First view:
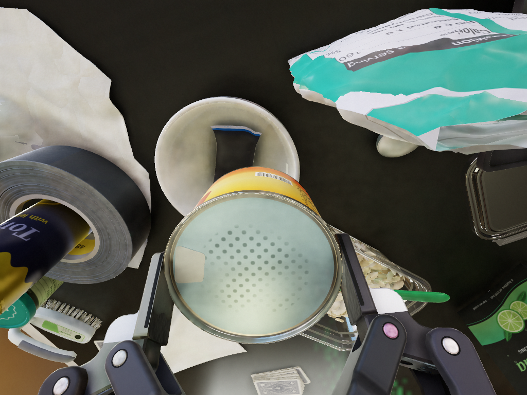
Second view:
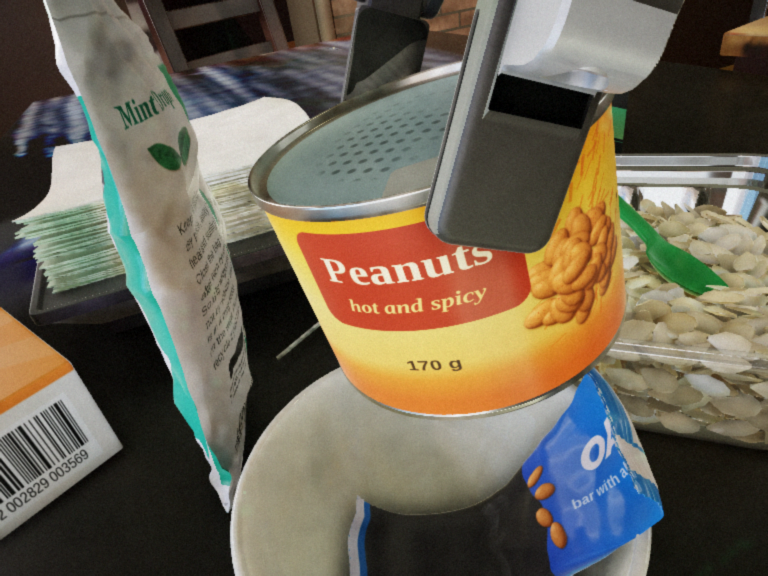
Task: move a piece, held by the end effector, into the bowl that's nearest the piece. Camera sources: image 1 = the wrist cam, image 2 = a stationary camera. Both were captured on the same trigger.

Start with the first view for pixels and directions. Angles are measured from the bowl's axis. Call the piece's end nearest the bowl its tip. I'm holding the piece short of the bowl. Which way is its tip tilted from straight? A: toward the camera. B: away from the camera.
B
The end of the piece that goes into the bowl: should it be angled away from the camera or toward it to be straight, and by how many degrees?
Toward the camera, 10°
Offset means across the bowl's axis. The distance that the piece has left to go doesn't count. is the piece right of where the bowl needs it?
yes
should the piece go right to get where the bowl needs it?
no
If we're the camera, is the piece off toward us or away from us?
away from us
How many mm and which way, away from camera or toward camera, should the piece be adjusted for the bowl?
15 mm toward the camera.
